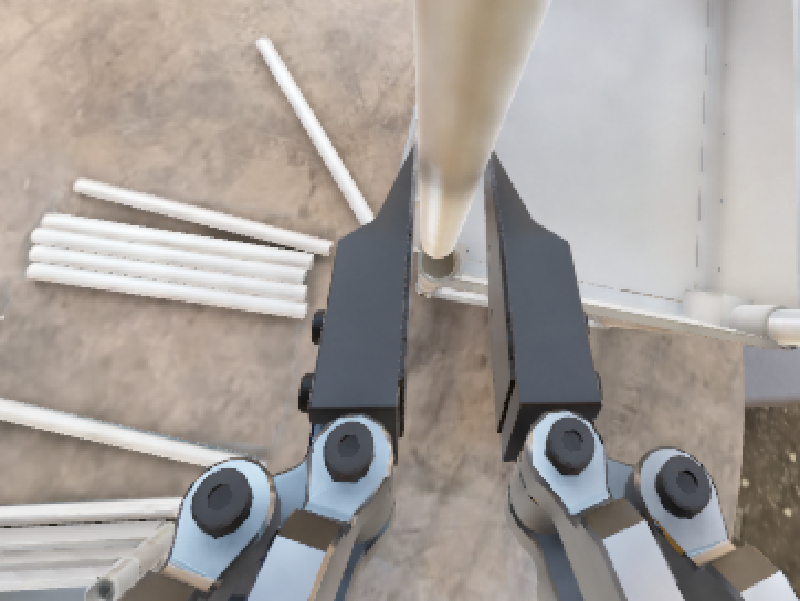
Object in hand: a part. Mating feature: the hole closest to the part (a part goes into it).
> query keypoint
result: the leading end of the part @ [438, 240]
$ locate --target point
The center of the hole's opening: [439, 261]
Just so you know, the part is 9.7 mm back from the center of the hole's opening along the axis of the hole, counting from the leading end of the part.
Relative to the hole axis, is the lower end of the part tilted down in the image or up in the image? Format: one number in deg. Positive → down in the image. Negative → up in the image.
+2

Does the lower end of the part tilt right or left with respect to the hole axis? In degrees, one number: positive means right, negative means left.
+1

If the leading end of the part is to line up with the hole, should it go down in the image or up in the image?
down

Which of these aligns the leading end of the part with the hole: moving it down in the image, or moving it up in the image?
down

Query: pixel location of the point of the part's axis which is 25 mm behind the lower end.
[440, 230]

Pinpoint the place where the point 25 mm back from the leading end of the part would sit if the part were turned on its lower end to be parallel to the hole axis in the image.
[441, 232]

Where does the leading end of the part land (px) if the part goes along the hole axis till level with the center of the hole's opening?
[437, 242]

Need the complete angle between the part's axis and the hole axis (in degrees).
2
